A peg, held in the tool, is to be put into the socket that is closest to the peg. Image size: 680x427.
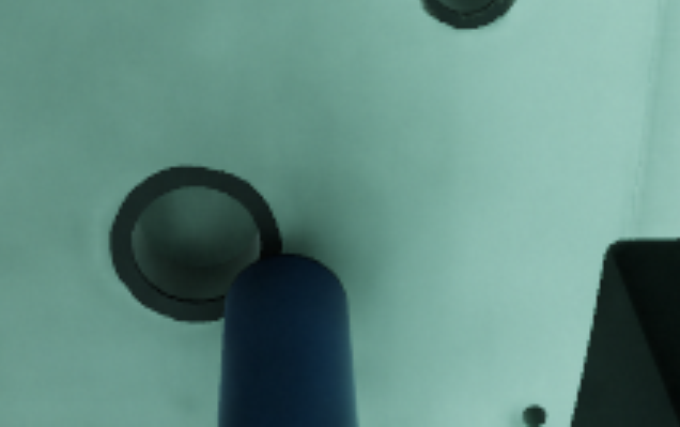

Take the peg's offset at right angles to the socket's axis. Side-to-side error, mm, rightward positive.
12.0 mm
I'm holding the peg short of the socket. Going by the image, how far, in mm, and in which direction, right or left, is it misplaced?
12.0 mm, right
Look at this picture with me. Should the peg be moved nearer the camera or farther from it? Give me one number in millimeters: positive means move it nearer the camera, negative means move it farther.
+6.6 mm
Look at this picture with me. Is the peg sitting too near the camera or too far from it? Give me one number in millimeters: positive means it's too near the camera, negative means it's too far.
-6.6 mm
